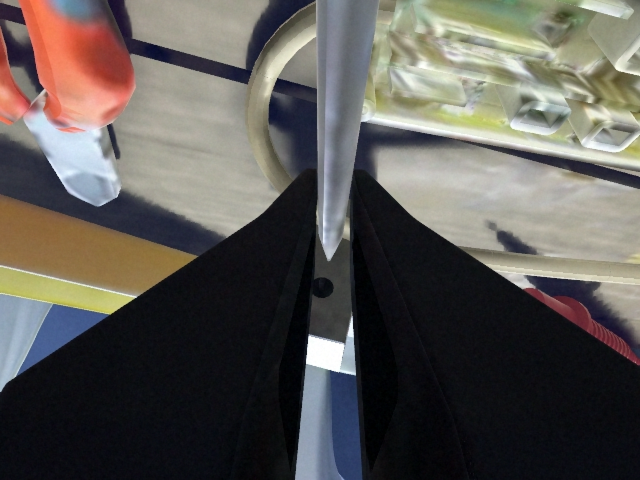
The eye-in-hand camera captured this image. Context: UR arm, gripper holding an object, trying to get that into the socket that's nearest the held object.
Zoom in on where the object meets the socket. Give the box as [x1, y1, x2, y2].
[250, 180, 420, 350]
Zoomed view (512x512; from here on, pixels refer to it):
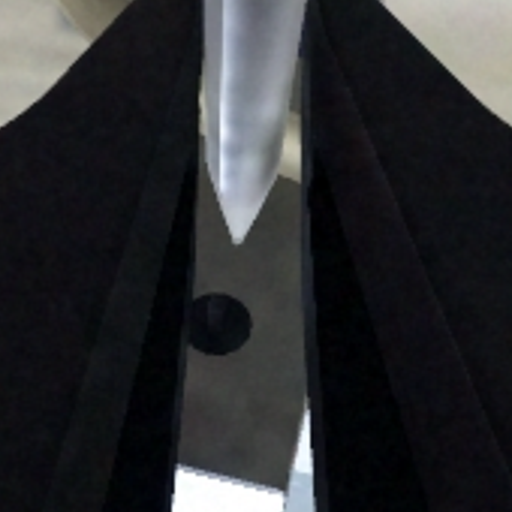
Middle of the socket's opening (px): x=216, y=323
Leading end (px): x=237, y=240
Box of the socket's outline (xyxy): [180, 293, 252, 355]
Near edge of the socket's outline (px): x=214, y=355
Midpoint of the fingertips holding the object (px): x=252, y=29
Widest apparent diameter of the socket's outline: 71 px
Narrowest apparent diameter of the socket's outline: 62 px
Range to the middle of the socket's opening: 14.5 cm
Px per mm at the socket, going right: 8.2
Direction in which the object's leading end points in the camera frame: [-0.01, 0.44, 0.90]
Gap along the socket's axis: 14.7 mm
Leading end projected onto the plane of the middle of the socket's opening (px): x=233, y=304

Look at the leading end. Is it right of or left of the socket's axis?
Right

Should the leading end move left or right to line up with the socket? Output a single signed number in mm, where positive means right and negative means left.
-1.9

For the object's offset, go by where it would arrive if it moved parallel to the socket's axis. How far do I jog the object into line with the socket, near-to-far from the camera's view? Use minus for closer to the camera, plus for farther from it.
-2.8 mm

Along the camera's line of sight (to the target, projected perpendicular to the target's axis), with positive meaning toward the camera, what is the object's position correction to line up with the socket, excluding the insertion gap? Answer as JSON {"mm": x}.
{"mm": 2.8}

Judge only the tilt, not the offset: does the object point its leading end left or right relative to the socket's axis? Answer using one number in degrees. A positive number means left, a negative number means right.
0

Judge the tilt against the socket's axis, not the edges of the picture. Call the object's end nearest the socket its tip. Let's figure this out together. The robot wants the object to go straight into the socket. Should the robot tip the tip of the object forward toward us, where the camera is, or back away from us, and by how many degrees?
Forward toward us, 10 degrees.

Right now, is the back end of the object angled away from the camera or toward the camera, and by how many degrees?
Toward the camera, 10 degrees
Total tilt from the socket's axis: 10 deg
